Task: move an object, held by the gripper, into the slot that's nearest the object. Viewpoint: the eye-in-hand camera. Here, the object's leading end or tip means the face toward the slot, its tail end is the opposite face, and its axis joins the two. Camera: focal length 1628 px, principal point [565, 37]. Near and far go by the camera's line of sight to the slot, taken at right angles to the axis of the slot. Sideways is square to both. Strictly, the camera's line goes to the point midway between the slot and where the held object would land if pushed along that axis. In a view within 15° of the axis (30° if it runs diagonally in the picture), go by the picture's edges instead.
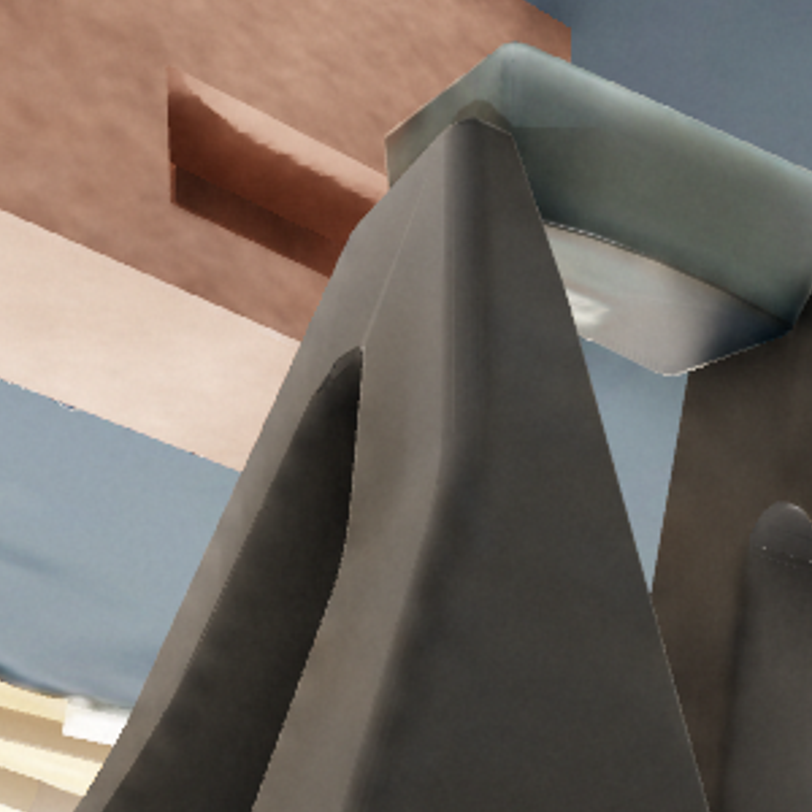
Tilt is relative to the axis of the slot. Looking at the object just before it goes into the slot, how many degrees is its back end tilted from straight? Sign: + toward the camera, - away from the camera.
+13°
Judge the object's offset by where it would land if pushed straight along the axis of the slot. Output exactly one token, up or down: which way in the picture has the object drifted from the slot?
down
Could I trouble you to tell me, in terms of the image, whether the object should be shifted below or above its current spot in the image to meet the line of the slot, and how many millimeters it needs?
Above, 14.1 mm
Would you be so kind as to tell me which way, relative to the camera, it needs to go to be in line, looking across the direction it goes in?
Away from the camera
